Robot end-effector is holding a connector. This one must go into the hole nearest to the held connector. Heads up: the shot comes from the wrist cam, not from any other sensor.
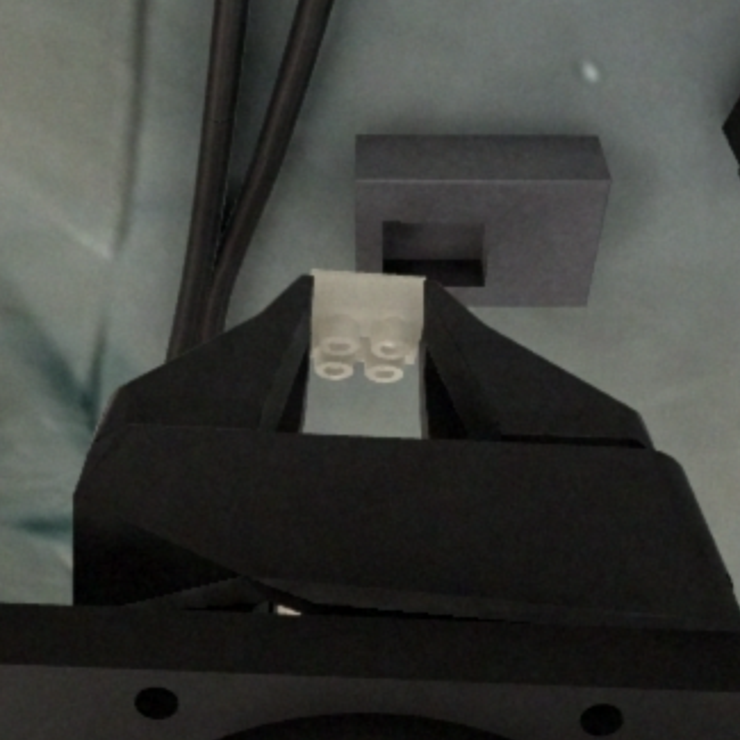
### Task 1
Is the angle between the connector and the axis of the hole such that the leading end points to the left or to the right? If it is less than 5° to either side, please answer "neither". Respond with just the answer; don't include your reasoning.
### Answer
neither
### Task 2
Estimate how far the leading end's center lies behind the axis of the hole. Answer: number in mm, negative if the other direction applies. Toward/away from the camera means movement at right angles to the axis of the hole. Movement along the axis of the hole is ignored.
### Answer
-9.5
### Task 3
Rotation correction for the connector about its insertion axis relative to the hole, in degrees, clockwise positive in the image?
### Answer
-6.8
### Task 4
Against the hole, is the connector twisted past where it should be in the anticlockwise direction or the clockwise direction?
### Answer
clockwise
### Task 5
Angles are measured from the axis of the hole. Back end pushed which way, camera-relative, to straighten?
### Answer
Toward the camera.
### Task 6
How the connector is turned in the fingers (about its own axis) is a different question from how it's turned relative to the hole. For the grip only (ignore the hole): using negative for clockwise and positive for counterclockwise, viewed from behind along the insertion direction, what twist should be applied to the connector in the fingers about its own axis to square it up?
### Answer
3.7°
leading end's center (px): [363, 294]
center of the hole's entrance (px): [435, 255]
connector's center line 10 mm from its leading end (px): [362, 339]
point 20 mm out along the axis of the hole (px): [440, 326]
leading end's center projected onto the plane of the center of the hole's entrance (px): [364, 228]
